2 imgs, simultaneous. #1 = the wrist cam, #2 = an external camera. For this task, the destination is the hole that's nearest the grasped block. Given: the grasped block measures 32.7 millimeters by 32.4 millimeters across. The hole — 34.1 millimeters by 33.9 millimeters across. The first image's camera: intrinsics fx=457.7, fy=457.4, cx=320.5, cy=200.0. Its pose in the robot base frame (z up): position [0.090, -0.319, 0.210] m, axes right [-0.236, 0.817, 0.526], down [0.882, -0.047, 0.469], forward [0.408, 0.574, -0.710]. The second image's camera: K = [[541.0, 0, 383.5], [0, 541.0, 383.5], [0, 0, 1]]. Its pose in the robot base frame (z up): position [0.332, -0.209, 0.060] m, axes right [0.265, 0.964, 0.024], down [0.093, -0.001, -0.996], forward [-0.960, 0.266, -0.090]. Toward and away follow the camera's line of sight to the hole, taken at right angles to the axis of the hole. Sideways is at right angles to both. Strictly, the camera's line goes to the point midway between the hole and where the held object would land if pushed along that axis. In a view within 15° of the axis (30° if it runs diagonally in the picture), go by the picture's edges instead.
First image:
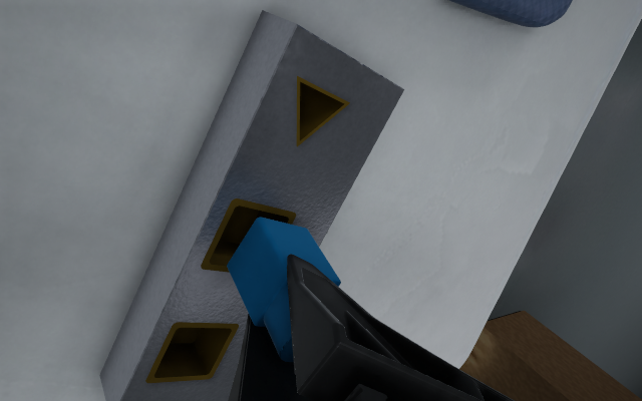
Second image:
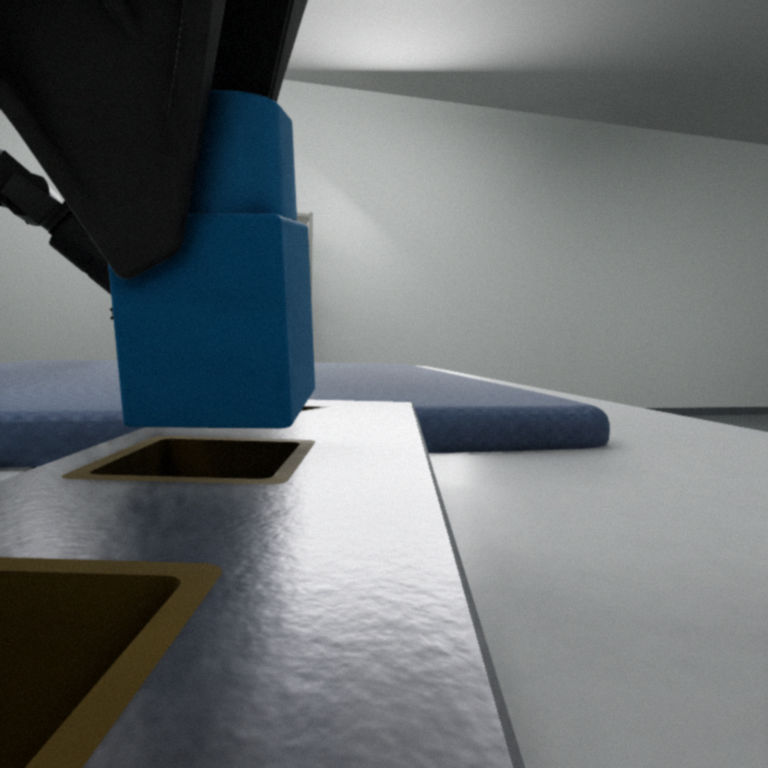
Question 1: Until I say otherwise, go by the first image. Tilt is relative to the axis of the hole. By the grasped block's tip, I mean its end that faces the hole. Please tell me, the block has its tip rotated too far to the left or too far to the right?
Too far to the right.
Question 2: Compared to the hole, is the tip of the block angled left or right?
Right.
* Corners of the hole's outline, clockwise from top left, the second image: (84, 474), (163, 438), (301, 442), (270, 479)
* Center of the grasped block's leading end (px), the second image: (230, 405)
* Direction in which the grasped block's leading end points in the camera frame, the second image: [0.00, 0.97, 0.23]
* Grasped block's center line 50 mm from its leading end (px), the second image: (214, 158)
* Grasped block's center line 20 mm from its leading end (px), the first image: (283, 275)
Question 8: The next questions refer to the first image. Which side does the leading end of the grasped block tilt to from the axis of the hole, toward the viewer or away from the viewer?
Toward
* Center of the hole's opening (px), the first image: (250, 239)
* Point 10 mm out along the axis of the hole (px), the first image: (258, 250)
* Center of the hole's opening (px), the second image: (208, 455)
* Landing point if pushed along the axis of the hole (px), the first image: (258, 236)
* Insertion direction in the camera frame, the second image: [-0.02, 1.00, 0.09]
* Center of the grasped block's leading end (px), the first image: (267, 247)
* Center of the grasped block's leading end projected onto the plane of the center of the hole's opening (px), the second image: (231, 453)
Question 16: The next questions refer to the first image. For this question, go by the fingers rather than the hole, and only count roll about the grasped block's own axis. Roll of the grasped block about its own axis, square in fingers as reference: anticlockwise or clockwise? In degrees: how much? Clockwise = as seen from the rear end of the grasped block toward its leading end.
0 degrees
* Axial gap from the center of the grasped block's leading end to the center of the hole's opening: 10.6 mm
